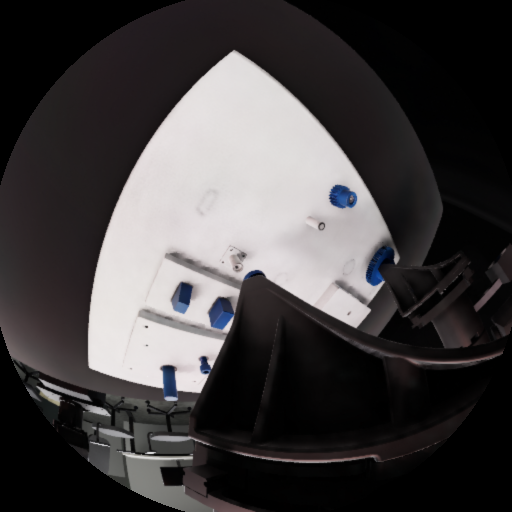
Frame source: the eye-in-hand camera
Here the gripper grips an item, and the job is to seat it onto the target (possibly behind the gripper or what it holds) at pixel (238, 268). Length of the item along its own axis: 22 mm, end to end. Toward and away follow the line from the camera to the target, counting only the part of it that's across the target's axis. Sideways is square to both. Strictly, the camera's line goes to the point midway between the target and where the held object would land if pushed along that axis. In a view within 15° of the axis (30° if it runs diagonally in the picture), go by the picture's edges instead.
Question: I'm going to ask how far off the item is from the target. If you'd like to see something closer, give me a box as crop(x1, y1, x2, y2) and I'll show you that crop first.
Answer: crop(190, 210, 290, 310)
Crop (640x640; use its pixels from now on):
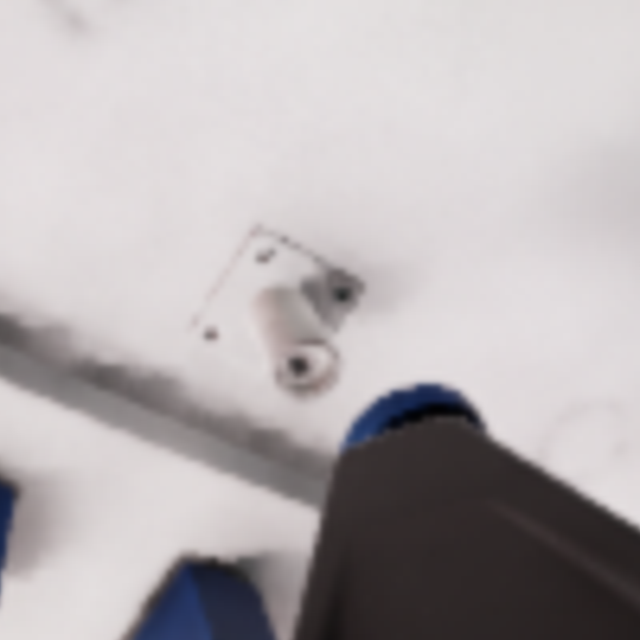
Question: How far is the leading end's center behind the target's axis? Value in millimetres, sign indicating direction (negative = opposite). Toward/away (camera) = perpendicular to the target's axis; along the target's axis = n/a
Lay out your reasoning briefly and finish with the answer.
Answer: Leading end at (408,443), target at (308,372)
Gap along the axis ≈ 28.5 mm
Pushed straight on, it lands at (323,307)
Its miss has a component of 48.2 px toward the viewer
Scale that way ≈ 7.29 px/mm
Offset = 48.2 / 7.29 = 6.6 mm
Answer: -6.6
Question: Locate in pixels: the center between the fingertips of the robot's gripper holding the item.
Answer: (442,475)
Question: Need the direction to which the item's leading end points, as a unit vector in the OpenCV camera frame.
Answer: [-0.36, -0.49, 0.79]
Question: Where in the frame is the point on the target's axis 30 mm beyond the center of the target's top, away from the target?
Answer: (392,524)
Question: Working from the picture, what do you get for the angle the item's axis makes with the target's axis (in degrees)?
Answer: 4
